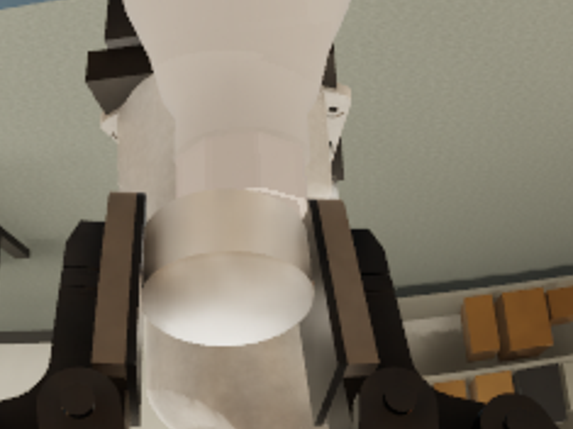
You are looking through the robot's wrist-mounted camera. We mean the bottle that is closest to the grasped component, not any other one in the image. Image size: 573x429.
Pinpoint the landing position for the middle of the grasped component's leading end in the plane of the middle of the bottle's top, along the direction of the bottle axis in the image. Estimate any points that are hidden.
x=223, y=220

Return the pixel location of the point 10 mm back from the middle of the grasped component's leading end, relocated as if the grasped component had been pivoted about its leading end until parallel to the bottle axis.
x=226, y=294

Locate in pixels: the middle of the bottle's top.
x=244, y=215

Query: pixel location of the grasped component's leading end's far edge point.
x=227, y=287

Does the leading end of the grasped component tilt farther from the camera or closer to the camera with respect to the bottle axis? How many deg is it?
farther, 17 degrees

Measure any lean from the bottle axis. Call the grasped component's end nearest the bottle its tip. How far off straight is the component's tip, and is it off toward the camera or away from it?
17°, away from the camera

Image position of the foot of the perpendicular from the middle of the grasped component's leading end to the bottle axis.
x=245, y=237

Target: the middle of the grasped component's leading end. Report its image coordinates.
x=224, y=242

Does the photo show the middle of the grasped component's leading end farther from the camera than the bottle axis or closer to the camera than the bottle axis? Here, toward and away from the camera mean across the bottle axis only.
farther

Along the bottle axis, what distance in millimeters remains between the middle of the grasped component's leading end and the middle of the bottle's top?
4.4 mm

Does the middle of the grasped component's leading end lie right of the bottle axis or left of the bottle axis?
left

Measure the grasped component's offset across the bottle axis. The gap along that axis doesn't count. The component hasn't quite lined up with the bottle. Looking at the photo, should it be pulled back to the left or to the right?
It should be pulled back to the right.

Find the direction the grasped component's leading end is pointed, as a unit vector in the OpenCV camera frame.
[-0.11, -0.71, 0.70]
